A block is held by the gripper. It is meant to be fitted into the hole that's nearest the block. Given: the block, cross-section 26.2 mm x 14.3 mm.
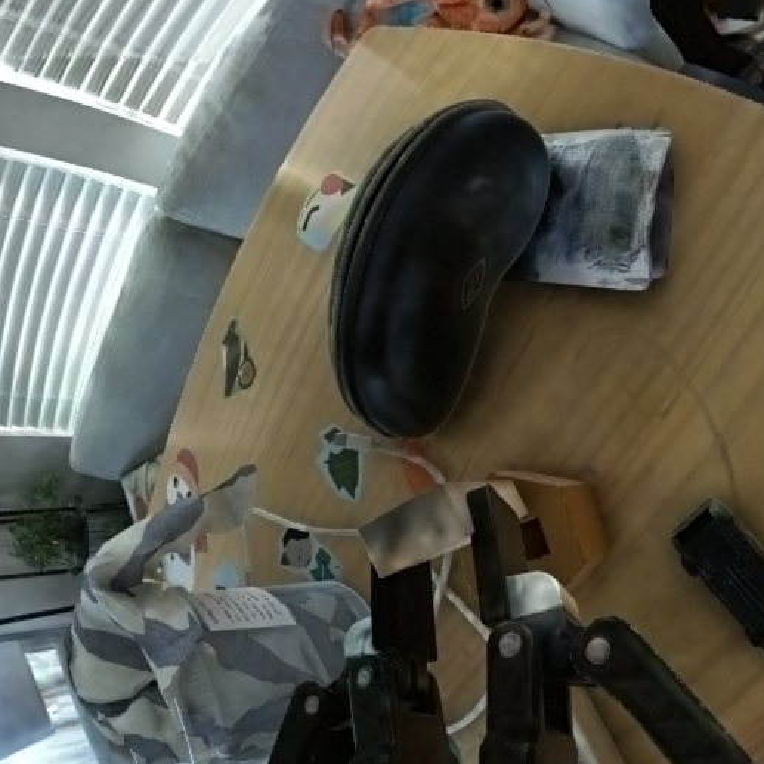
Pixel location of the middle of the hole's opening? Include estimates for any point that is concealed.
[513, 545]

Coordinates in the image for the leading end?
[491, 512]

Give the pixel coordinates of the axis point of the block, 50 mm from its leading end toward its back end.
[445, 523]

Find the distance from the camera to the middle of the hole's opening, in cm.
19.8 cm

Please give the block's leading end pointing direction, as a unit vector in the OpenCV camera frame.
[0.35, 0.04, 0.94]

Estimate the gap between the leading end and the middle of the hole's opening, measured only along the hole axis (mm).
6.5 mm

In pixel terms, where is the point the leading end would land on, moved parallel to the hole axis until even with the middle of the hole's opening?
[499, 510]

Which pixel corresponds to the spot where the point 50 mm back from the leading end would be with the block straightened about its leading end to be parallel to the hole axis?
[409, 525]

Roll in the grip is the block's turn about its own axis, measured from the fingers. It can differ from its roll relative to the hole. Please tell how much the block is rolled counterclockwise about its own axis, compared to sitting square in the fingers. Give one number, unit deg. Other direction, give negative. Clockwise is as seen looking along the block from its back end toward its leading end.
8

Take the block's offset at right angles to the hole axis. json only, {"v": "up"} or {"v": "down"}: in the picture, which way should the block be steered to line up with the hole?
{"v": "down"}

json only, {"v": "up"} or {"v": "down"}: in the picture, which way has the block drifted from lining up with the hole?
{"v": "up"}

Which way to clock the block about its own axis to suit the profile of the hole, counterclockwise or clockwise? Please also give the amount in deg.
clockwise, 8°

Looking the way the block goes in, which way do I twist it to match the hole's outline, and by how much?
Clockwise, 8°

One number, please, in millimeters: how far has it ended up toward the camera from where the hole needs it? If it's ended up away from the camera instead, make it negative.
-2.6 mm

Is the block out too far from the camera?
Yes

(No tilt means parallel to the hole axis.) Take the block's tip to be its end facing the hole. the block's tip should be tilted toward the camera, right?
yes

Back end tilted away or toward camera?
toward
